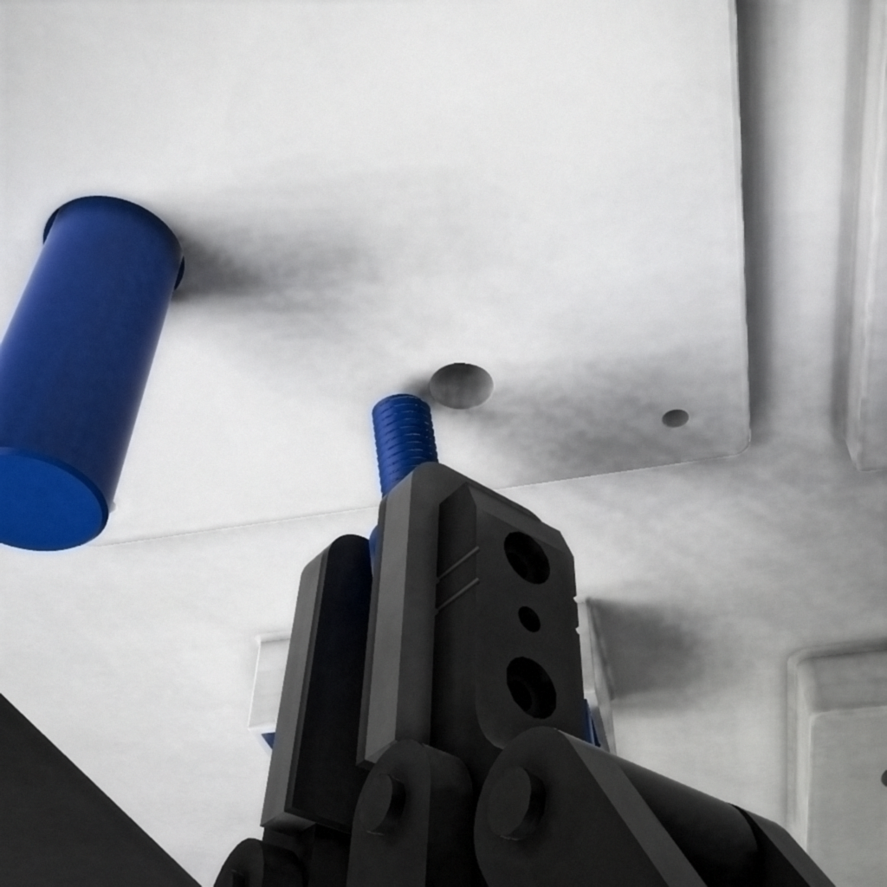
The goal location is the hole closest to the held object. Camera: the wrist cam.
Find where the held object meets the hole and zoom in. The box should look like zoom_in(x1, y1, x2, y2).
zoom_in(210, 250, 530, 570)
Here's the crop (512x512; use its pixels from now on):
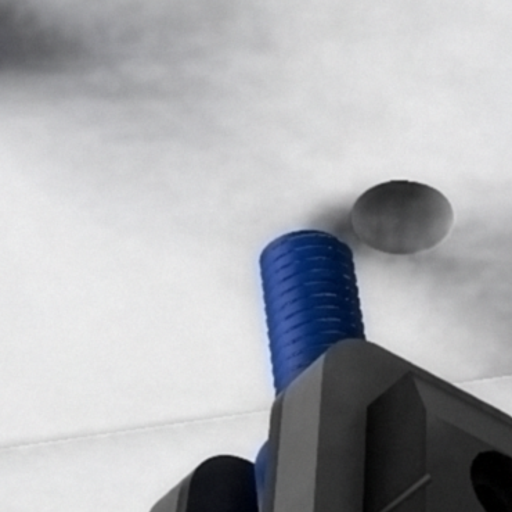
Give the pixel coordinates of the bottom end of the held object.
[305, 257]
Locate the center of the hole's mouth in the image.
[402, 218]
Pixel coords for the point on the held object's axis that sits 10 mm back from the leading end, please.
[318, 351]
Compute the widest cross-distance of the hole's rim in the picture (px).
100
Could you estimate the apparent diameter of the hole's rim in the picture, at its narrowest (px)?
72
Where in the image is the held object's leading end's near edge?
[306, 227]
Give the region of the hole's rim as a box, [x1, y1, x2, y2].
[352, 182, 452, 254]
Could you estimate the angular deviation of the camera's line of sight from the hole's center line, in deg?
44
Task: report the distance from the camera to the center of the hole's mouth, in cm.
15.2 cm
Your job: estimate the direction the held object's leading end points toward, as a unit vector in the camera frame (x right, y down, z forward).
[-0.13, -0.80, 0.59]
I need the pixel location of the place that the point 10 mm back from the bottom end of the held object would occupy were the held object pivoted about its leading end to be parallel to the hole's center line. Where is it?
[301, 343]
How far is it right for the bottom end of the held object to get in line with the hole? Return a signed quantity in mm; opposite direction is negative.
8.4
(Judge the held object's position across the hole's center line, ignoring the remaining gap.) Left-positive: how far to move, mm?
-8.4 mm
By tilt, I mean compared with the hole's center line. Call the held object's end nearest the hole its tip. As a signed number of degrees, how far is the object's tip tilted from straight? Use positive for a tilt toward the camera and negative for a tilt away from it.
+7°
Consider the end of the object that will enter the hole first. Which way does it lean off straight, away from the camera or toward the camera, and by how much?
Toward the camera, 7°
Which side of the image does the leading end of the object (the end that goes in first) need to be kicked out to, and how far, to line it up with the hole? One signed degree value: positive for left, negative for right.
-8°
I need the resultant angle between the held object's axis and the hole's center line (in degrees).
11
